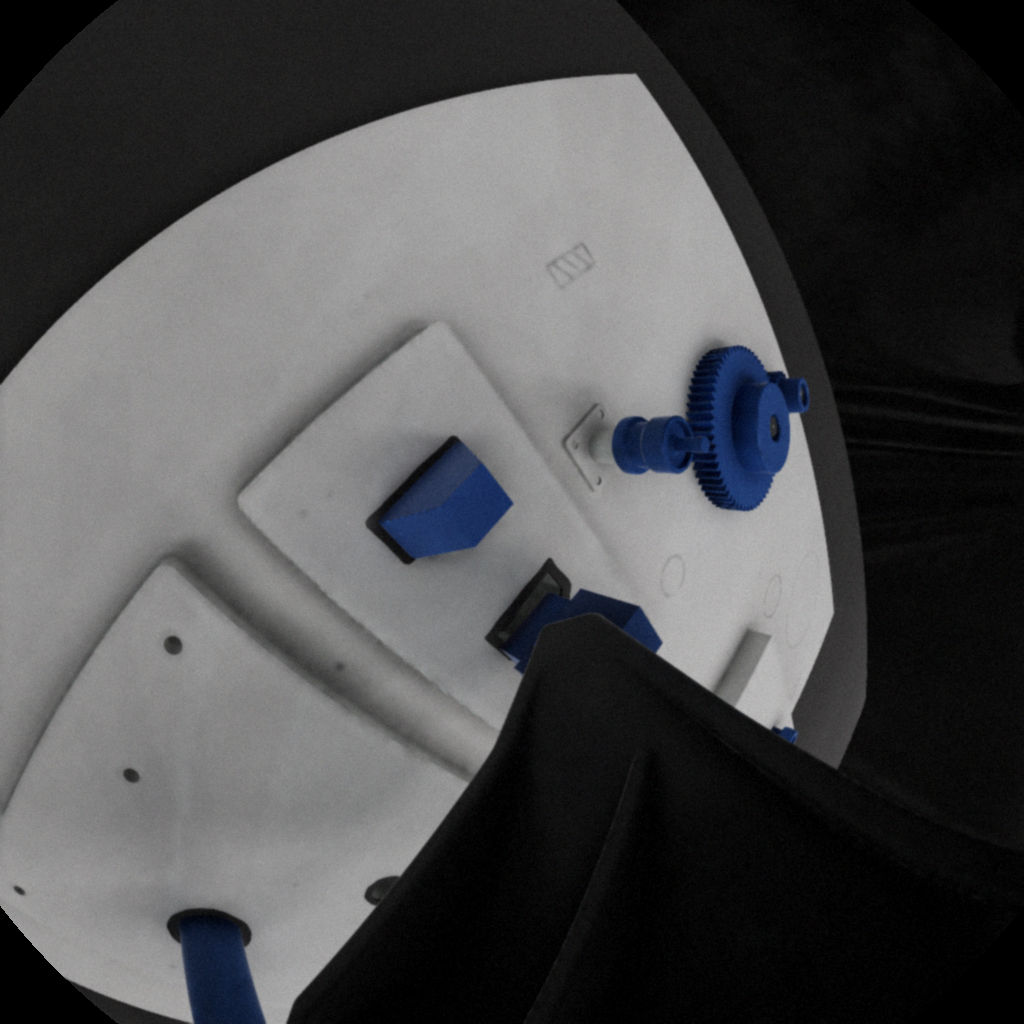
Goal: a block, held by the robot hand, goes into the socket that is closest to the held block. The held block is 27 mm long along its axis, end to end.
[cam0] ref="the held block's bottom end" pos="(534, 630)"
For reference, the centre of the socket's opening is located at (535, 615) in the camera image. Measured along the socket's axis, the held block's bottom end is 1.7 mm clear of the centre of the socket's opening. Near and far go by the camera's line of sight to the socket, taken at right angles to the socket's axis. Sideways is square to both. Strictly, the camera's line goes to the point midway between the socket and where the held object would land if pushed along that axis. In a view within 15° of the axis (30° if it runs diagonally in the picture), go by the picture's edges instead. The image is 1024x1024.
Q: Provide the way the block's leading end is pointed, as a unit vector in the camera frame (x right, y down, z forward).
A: [-0.53, -0.07, 0.85]
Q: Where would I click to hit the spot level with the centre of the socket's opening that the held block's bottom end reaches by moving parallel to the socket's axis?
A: (529, 628)
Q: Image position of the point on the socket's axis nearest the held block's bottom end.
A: (540, 617)
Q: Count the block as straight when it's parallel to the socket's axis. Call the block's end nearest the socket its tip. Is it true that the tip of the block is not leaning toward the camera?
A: Yes
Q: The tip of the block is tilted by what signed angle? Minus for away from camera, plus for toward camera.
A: -3°
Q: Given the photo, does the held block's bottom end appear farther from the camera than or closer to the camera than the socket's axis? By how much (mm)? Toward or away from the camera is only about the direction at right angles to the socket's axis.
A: 0.0 mm
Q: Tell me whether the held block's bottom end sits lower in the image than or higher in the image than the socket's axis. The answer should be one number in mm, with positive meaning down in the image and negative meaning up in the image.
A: +3.1
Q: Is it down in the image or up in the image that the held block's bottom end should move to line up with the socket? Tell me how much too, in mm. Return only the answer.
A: up, 3.1 mm
